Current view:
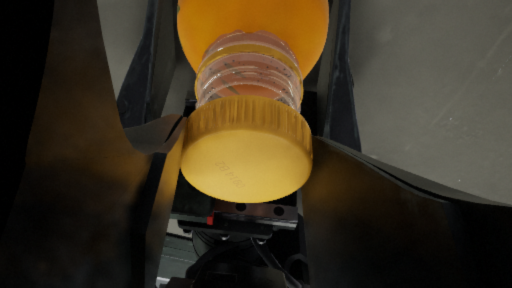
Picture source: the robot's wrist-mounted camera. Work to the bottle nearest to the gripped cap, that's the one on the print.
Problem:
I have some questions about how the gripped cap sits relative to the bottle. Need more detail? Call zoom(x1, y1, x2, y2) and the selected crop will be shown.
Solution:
zoom(160, 30, 380, 250)
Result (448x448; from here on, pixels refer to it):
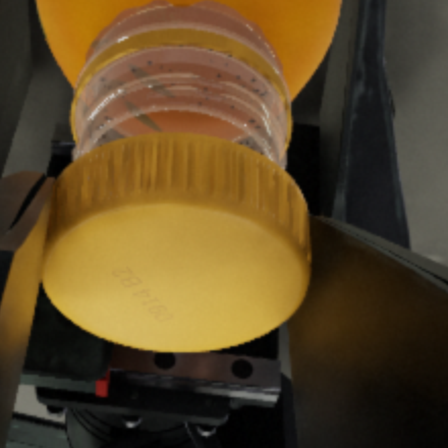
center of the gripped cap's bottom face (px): (177, 223)
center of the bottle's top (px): (178, 179)
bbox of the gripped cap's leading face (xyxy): [46, 131, 307, 296]
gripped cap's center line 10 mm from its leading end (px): (174, 276)
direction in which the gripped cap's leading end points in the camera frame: [0.02, -0.79, 0.62]
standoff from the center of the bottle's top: 14.1 mm
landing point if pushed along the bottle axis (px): (180, 158)
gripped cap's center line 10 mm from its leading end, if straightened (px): (174, 275)

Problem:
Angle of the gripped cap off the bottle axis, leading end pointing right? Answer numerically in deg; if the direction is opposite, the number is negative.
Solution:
0

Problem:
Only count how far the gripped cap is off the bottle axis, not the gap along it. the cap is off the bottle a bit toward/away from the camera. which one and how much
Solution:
toward, 5.2 mm

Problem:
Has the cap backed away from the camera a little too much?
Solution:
No

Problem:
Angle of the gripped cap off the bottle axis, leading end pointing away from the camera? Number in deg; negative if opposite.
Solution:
-1
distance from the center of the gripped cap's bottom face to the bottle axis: 5.2 mm
